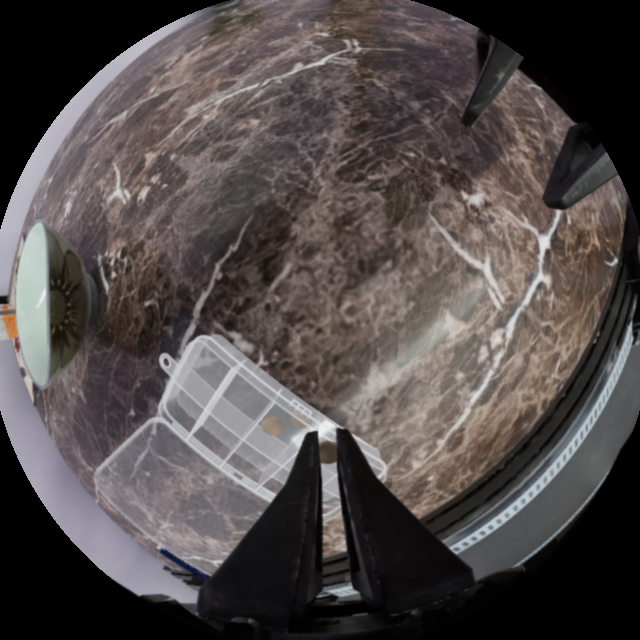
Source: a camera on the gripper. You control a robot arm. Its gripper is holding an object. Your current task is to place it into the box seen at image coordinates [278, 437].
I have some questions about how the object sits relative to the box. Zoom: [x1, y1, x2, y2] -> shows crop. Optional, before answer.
[200, 310, 470, 580]
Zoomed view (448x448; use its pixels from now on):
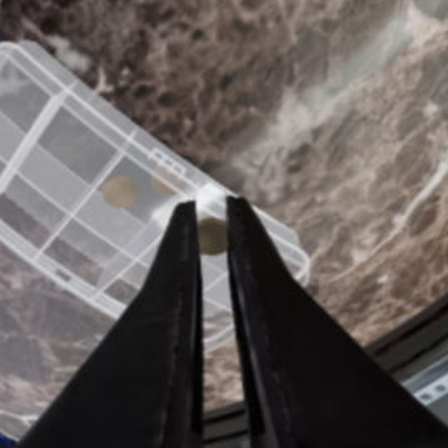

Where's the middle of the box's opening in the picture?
(130, 211)

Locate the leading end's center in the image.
(211, 231)

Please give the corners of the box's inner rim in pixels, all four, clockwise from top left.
(124, 154), (193, 202), (136, 258), (72, 215)

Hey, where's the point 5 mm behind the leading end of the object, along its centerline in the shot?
(212, 241)

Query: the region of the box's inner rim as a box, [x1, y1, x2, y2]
[72, 154, 193, 258]

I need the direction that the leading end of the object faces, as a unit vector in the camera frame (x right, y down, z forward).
[-0.01, -0.05, 1.00]

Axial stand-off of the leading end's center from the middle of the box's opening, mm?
3 mm

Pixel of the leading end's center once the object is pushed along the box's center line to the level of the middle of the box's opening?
(212, 224)

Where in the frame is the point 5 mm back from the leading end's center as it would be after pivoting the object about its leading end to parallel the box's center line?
(211, 241)

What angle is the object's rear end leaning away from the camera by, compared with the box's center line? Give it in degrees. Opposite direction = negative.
-3

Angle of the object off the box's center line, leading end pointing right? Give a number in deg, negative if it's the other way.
-3

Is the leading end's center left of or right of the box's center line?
Right

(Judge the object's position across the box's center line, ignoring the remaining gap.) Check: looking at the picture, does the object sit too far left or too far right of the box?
Too far right

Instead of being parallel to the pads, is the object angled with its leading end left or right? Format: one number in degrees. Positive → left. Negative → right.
0
